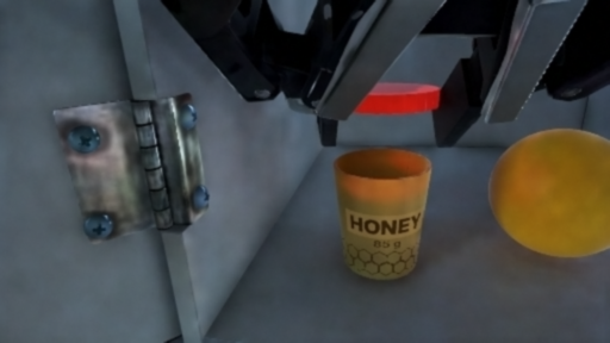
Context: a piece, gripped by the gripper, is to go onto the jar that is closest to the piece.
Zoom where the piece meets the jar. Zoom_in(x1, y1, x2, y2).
zoom_in(310, 10, 490, 190)
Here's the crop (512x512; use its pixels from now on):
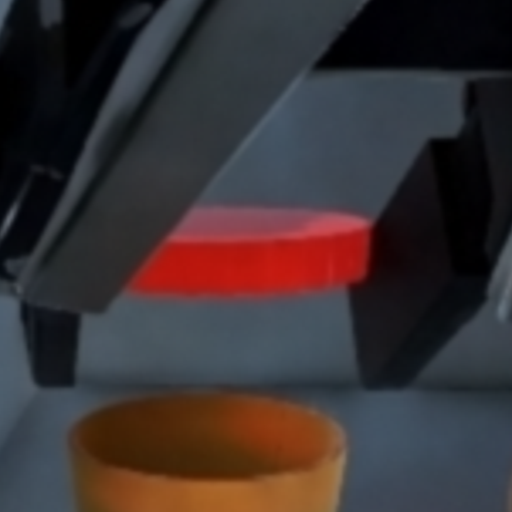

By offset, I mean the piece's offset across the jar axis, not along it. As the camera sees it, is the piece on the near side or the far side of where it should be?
the far side

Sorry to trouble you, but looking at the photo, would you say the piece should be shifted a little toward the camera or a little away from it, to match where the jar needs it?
toward

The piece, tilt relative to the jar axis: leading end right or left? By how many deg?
left, 1.0°

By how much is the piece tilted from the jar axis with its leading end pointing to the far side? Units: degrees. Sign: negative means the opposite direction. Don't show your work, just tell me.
-1.7

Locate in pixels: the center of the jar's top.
[203, 432]

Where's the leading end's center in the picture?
[207, 270]

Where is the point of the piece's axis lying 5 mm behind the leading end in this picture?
[208, 239]

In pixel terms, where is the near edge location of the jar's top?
[202, 482]

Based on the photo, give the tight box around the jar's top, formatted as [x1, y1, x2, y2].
[67, 392, 348, 481]

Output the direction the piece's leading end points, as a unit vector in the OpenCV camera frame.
[0.03, 0.95, 0.32]

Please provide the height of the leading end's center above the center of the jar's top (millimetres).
25.5 mm

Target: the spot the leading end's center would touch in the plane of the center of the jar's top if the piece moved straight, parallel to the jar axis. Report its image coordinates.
[204, 417]
